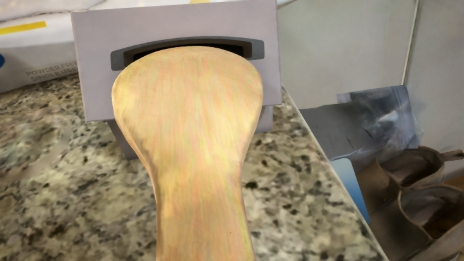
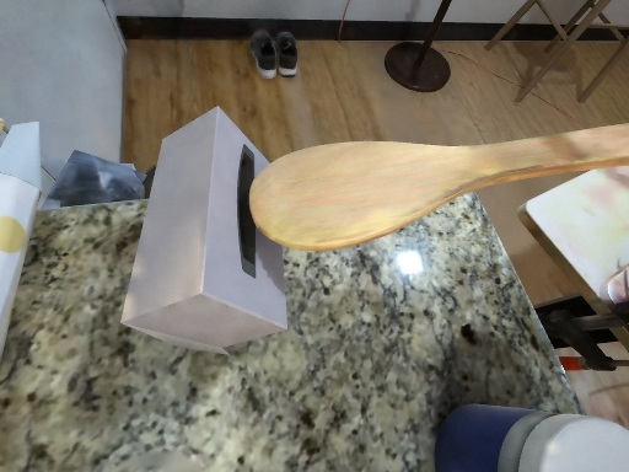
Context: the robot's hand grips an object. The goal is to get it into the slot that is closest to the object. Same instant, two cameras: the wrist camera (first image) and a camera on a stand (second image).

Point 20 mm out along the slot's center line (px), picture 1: [188, 48]
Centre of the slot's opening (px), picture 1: [188, 51]
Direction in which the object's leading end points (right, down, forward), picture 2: [-0.99, 0.14, 0.00]
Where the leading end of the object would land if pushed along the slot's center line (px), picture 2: [245, 203]

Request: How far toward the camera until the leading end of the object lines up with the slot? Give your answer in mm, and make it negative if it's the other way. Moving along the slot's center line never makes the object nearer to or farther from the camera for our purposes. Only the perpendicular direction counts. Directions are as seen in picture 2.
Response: -2

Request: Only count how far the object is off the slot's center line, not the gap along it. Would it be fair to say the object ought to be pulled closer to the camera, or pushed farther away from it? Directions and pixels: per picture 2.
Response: pushed

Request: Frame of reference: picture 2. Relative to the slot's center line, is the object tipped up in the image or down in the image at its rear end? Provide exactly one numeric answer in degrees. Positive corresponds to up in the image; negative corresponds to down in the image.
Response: -17

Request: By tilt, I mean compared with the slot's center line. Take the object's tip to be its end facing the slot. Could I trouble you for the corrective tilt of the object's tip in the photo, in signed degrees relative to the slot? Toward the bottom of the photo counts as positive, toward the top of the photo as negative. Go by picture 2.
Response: +17°
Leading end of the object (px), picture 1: [184, 50]
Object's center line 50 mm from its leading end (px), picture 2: [354, 187]
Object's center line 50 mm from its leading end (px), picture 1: [187, 95]
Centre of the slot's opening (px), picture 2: [246, 200]
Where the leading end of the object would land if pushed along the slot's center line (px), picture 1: [184, 50]

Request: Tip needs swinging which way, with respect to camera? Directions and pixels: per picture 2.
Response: Away from the camera.

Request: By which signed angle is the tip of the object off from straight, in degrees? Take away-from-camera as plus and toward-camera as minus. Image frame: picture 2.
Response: -16°
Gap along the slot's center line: 2 mm
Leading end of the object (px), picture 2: [249, 201]
